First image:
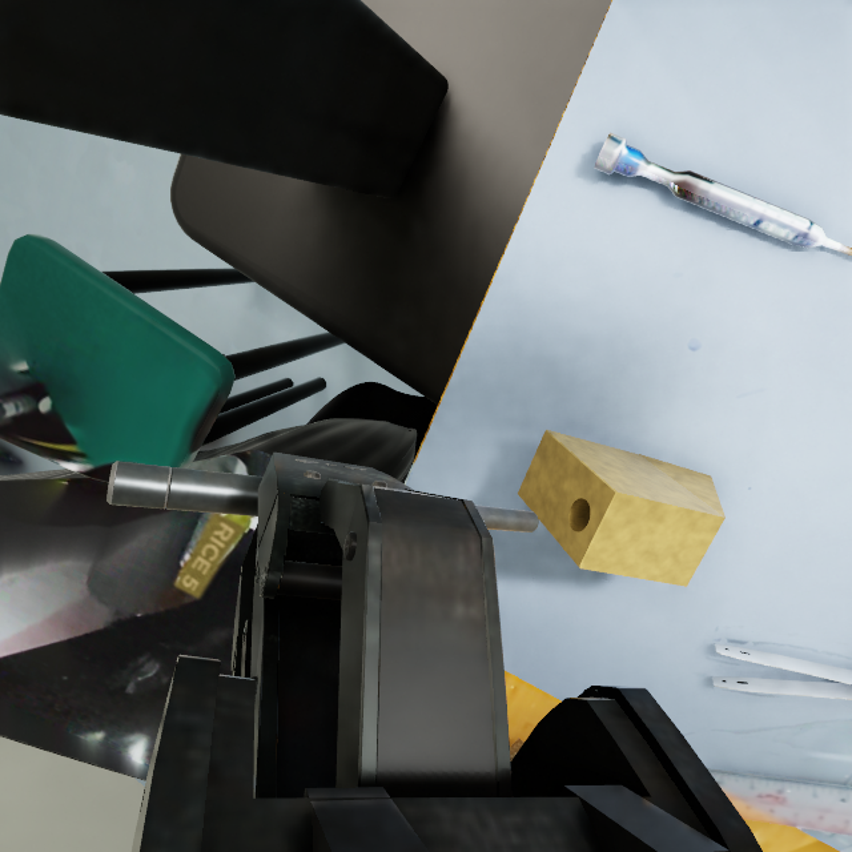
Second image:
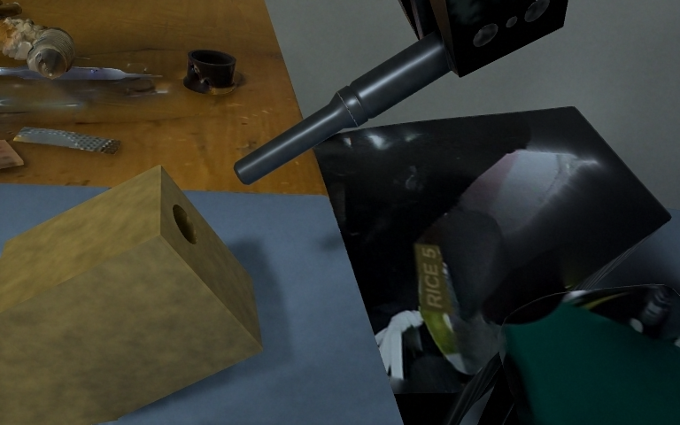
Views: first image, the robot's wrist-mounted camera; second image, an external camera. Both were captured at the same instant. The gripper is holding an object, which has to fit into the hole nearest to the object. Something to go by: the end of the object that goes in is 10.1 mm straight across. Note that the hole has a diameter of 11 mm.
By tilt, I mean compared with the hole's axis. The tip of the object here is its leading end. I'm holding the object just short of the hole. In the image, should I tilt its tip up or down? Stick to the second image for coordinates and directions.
Up

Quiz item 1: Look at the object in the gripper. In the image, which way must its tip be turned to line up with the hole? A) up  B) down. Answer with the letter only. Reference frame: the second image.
A

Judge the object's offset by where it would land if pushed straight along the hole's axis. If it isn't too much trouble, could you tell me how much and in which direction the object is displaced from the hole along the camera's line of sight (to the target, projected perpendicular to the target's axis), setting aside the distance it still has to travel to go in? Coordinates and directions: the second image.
2 mm away from the camera

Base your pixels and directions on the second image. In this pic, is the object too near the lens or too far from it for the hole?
Too far

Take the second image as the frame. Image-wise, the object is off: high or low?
High
